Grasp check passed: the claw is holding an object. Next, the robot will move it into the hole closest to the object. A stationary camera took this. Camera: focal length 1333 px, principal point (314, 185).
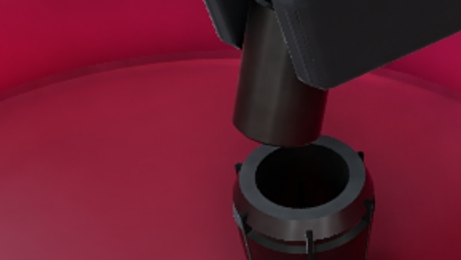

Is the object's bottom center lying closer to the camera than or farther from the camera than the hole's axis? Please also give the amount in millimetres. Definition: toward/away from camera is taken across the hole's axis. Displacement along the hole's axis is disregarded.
farther, 3 mm
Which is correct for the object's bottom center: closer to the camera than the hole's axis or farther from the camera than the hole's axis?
farther
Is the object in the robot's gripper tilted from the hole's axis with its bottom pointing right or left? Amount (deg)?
left, 12°
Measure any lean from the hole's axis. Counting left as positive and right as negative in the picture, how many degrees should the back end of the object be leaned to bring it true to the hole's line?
12°
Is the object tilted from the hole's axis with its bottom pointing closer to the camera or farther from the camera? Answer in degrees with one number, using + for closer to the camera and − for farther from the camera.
16
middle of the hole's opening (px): (302, 175)
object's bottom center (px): (276, 128)
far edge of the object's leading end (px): (272, 109)
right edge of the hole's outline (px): (350, 172)
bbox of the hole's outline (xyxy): [254, 143, 349, 208]
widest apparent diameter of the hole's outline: 95 px
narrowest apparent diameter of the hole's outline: 65 px
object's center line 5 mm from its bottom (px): (283, 85)
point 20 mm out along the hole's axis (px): (293, 25)
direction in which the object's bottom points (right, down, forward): [-0.16, 0.87, 0.46]
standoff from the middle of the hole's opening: 5 mm
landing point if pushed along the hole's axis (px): (278, 160)
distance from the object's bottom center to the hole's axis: 4 mm
